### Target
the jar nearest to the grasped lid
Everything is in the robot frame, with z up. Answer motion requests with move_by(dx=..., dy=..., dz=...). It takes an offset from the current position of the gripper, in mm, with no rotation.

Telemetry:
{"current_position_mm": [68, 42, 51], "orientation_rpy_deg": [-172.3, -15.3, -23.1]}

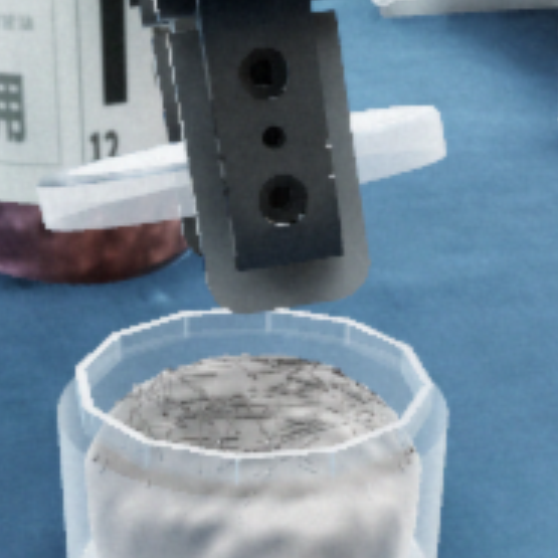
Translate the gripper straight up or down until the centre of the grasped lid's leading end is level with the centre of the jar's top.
move_by(dx=0, dy=0, dz=-27)
